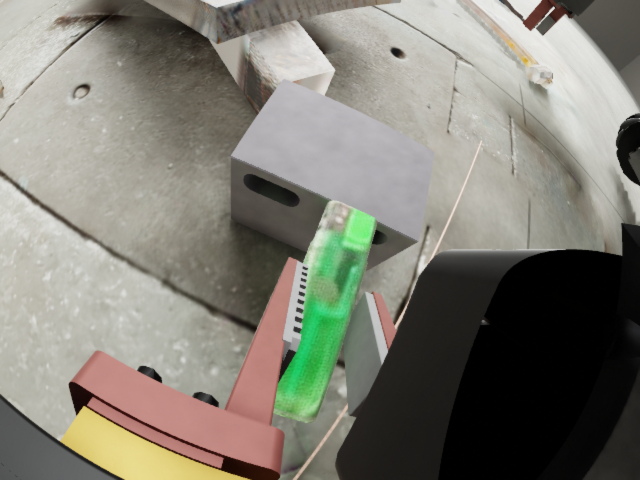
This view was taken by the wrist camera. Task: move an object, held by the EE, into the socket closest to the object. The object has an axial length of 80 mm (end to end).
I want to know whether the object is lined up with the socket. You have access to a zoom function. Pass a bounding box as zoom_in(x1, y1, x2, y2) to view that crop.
zoom_in(220, 130, 520, 430)
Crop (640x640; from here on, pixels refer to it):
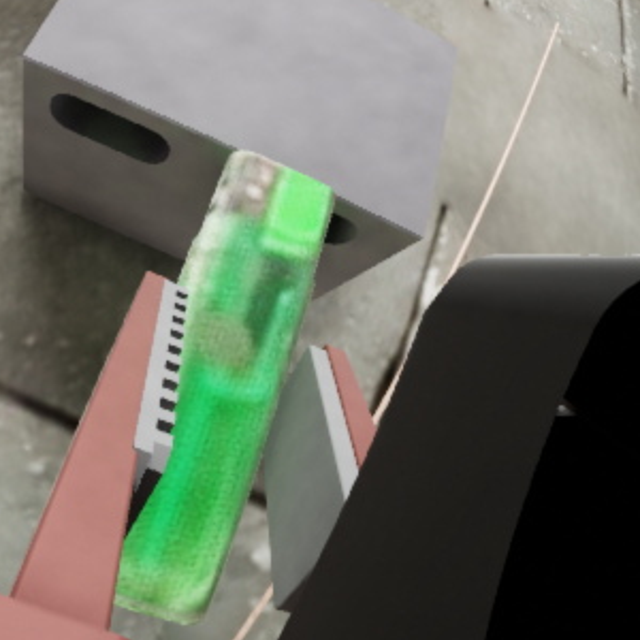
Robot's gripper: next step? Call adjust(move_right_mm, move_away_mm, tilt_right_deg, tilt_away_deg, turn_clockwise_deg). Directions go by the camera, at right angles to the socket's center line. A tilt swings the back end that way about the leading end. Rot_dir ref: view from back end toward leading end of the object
adjust(5.1, 12.1, -1, 0, 0)
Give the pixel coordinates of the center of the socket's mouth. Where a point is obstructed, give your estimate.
(297, 214)
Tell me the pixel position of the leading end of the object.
(281, 179)
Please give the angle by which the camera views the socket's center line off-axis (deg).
63.0 deg
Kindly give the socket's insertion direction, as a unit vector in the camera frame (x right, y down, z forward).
[0.33, -0.86, 0.39]
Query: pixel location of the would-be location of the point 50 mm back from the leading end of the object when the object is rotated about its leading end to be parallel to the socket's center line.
(192, 435)
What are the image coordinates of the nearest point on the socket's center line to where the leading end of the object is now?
(296, 215)
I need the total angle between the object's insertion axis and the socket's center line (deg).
0.7 deg
